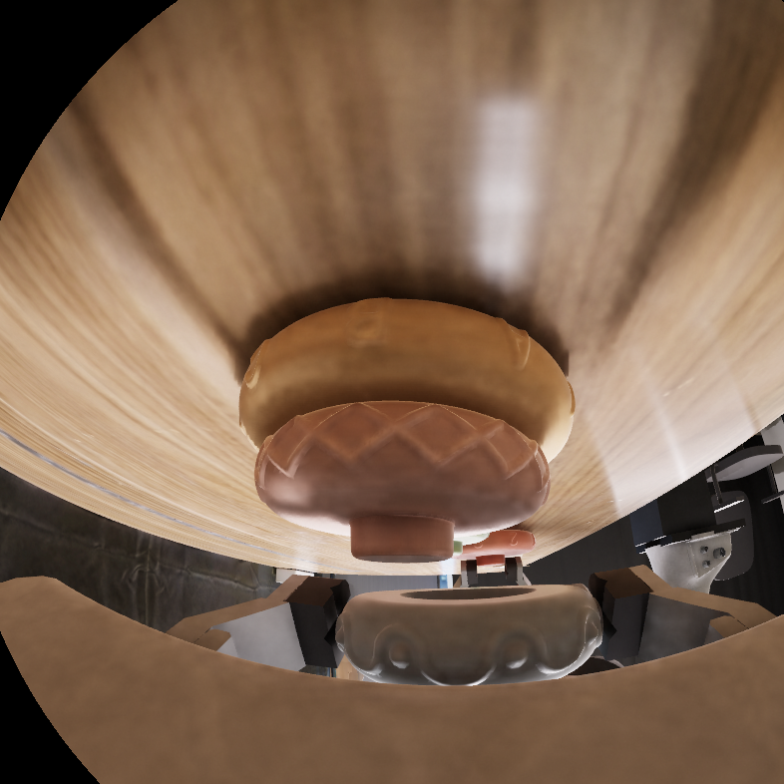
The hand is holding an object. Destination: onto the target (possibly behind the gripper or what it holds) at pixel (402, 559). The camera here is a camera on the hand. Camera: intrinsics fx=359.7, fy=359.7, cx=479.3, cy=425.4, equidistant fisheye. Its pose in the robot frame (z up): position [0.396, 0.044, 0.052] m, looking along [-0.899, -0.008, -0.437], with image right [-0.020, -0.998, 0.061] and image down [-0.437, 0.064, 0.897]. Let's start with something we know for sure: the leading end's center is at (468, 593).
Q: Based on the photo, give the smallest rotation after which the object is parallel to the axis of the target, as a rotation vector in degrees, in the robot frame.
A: [1, 4, 0]

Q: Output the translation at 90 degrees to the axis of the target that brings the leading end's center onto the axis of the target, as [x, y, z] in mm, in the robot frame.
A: [-2.0, 16.1, 0.0]

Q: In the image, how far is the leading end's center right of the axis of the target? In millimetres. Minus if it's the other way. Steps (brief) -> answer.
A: Leading end at (468, 593), target at (402, 559)
Gap along the axis ≈ 8.9 mm
Pushed straight on, it lands at (466, 557)
Its miss has a component of 64.0 px right
Scale that way ≈ 4.08 px/mm
Offset = 64.0 / 4.08 = 15.7 mm
Answer: 15.7

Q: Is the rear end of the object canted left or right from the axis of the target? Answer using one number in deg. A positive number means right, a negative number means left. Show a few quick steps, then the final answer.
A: Leading end at (468, 593)
20 mm back along its center line: (472, 672)
If it were straight, that would be at (473, 673)
The difference has a component of 0.6 px left
At about 4.26 px/mm, that's 0.6 / 4.26 = 0.1 mm
Its rear end leans asin(0.1 / 20) = 0° that way
Answer: 0

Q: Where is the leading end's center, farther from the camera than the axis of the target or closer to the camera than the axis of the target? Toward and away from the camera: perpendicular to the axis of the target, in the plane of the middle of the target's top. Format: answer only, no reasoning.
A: closer

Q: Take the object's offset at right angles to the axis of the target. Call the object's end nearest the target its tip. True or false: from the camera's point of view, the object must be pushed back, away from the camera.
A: True

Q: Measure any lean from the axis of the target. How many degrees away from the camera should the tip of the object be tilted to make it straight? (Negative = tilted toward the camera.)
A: 4°

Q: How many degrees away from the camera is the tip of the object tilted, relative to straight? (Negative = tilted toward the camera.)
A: -4°

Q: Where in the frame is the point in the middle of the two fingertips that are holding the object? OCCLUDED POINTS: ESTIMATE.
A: (469, 603)

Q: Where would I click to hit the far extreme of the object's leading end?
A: (459, 587)

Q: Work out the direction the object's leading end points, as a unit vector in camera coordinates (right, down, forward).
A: [-0.05, -0.93, 0.38]

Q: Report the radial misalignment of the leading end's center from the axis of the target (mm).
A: 16.2 mm
